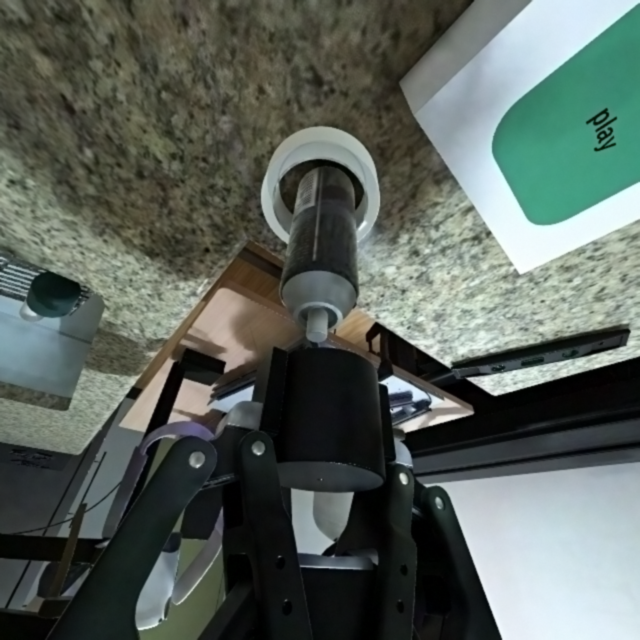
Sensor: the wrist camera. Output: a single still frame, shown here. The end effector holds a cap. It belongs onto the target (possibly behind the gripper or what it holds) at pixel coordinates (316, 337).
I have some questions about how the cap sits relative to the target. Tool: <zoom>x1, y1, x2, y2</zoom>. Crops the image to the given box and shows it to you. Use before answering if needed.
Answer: <zoom>190, 250, 390, 450</zoom>
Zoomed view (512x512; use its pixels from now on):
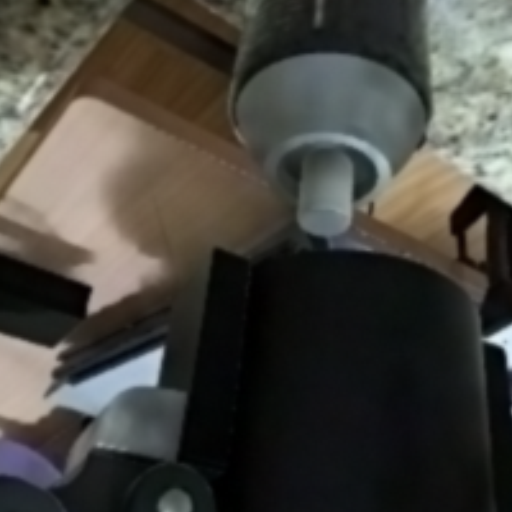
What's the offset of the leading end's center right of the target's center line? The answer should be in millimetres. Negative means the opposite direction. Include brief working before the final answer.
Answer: Leading end at [347, 324], target at [323, 224]
Gap along the axis ≈ 25.9 mm
Pushed straight on, it lands at [352, 217]
Its miss has a component of 27.9 px right
Scale that way ≈ 4.52 px/mm
Offset = 27.9 / 4.52 = 6.2 mm
=> 6.2
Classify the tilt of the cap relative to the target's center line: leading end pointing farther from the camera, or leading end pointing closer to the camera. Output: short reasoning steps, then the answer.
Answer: If it were straight, the cap would be seen about 63° from end-on
It's seen about 60° from end-on
Its tail end leans 63 - 60 = 3° closer to the camera, so its leading end points farther from the camera
=> Farther
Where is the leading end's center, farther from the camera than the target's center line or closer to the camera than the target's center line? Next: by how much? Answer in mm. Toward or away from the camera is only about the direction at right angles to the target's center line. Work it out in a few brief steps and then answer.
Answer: Leading end at [347, 324], target at [323, 224]
Gap along the axis ≈ 25.9 mm
Pushed straight on, it lands at [352, 217]
Its miss has a component of 8.7 px closer to the camera
Scale that way ≈ 2.59 px/mm
Offset = 8.7 / 2.59 = 3.4 mm
=> Closer, 3.4 mm
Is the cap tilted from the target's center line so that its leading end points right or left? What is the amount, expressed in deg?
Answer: Right, 1°
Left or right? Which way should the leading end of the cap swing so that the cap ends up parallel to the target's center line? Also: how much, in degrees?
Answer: Left, 1°
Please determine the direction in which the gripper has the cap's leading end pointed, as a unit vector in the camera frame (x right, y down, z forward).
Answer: [0.06, -0.75, 0.66]
